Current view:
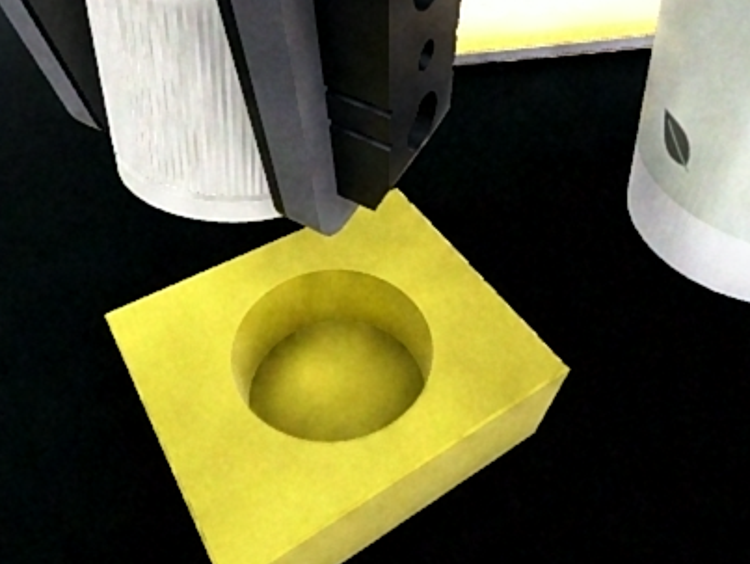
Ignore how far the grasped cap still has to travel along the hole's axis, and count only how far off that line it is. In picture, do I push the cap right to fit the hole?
Yes
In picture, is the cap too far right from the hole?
No
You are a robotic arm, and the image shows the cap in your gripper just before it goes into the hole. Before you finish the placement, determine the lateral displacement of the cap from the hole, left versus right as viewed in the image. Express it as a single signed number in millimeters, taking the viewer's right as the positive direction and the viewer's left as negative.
-9 mm
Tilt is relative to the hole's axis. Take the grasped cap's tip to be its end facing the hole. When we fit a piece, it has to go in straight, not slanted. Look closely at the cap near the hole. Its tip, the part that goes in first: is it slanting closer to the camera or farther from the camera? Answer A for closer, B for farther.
A
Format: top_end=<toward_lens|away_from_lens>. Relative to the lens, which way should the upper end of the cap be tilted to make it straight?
top_end=toward_lens
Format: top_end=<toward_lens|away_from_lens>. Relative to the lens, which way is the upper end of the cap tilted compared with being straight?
top_end=away_from_lens
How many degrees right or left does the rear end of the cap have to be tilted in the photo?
9.6° left.
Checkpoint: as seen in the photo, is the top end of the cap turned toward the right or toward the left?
right
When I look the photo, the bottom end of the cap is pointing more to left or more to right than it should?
left
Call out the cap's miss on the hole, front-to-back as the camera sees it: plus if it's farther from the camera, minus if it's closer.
+19 mm
